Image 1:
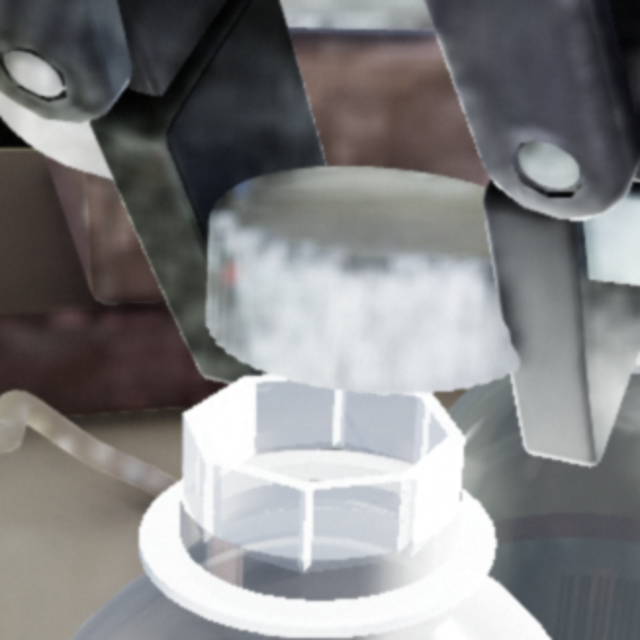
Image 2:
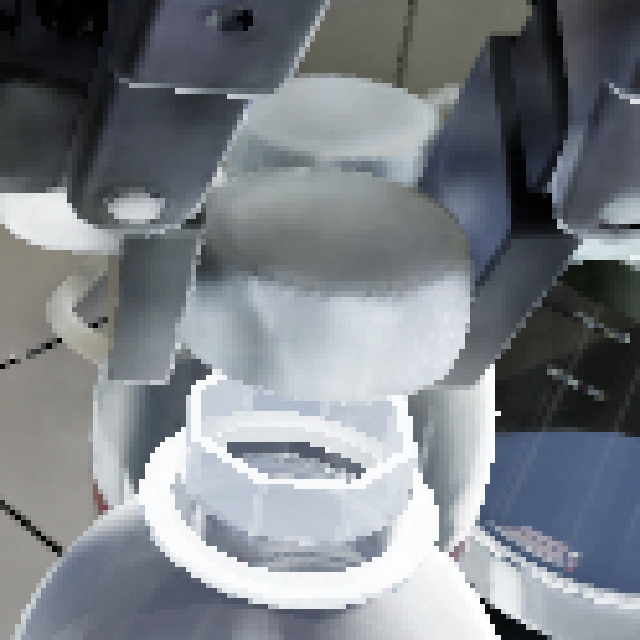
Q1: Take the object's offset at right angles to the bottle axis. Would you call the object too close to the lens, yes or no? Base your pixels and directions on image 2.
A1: No
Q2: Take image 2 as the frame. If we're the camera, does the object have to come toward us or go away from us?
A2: toward us
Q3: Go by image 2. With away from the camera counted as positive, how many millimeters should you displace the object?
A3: -7.1 mm
